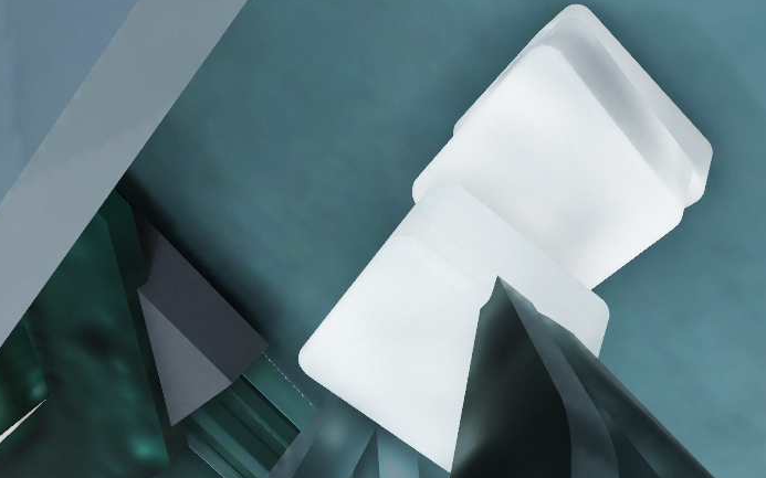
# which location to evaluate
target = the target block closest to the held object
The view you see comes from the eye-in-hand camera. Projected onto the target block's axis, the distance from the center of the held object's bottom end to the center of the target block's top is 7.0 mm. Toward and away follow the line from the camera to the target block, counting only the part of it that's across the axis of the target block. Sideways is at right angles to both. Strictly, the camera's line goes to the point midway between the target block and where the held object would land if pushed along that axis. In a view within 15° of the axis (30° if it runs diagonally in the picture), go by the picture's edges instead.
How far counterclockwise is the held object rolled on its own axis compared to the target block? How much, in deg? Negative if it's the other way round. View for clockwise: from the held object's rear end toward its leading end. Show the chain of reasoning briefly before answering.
Across its leading end, its midline runs from [386, 240] to [552, 367]
Matched to the target block, that would run from [391, 233] to [545, 372]
So it's rolled about 6° counterclockwise
So: 6
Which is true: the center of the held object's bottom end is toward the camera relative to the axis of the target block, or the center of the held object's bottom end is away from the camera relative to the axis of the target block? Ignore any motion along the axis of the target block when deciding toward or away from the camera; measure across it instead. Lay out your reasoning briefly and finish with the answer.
Leading end at [471, 305], target block at [539, 202]
Gap along the axis ≈ 7.0 mm
Pushed straight on, it lands at [482, 287]
Its miss has a component of 102.6 px away from the camera
Scale that way ≈ 4.46 px/mm
Offset = 102.6 / 4.46 = 23.0 mm
So: away
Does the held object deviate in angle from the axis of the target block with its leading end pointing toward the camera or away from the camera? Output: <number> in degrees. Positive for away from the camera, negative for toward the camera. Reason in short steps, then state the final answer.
Leading end at [471, 305]
20 mm back along its center line: [437, 369]
If it were straight, that would be at [434, 364]
The difference has a component of 2.2 px away from the camera
At about 4.25 px/mm, that's 2.2 / 4.25 = 0.5 mm
Its rear end leans asin(0.5 / 20) = 1° that way, so its leading end points toward the camera
So: -1
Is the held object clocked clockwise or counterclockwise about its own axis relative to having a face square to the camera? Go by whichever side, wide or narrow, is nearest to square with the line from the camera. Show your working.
Across its leading end, its midline runs from [386, 240] to [552, 367]
Square to the camera, that would run from [377, 255] to [563, 355]
So it's rolled about 12° clockwise
So: clockwise
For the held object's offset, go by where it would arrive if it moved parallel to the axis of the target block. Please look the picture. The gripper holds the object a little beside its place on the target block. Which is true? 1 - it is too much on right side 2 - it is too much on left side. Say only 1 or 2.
2
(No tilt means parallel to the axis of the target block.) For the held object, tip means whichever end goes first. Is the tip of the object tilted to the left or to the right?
The tip is tilted to the left.
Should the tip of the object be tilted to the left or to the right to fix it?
The tip should be tilted to the right.
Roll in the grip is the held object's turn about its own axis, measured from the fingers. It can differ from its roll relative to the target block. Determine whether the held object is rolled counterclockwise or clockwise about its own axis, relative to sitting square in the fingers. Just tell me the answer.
counterclockwise
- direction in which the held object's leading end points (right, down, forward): [0.27, -0.59, 0.76]
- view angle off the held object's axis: 39 deg
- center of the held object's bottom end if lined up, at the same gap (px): [529, 218]
